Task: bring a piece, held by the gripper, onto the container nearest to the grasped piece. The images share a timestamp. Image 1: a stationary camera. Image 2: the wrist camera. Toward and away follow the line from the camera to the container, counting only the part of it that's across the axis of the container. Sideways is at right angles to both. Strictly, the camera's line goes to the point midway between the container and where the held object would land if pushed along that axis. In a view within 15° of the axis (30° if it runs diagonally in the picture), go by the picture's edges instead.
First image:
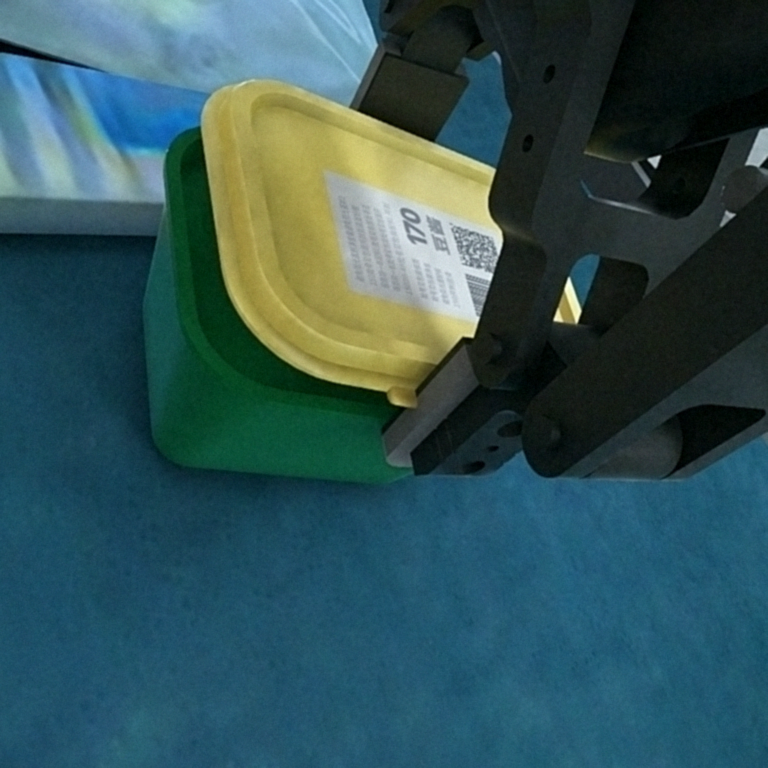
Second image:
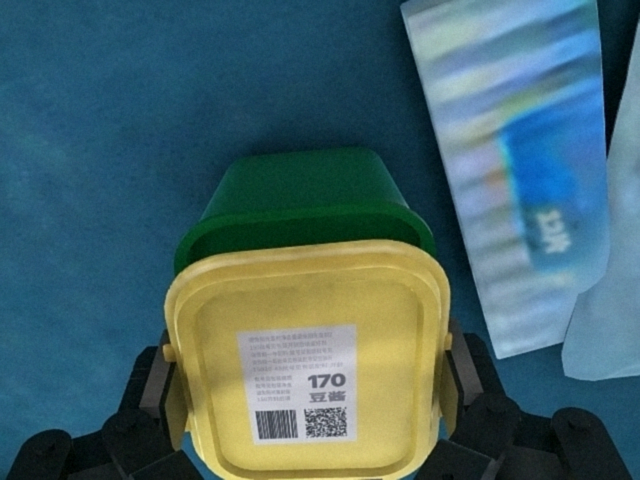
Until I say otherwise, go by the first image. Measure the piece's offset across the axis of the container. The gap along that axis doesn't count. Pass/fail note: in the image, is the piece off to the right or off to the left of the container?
Off to the right
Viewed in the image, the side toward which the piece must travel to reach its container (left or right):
Left
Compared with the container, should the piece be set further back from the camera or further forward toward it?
Further forward
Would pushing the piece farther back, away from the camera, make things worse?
Yes
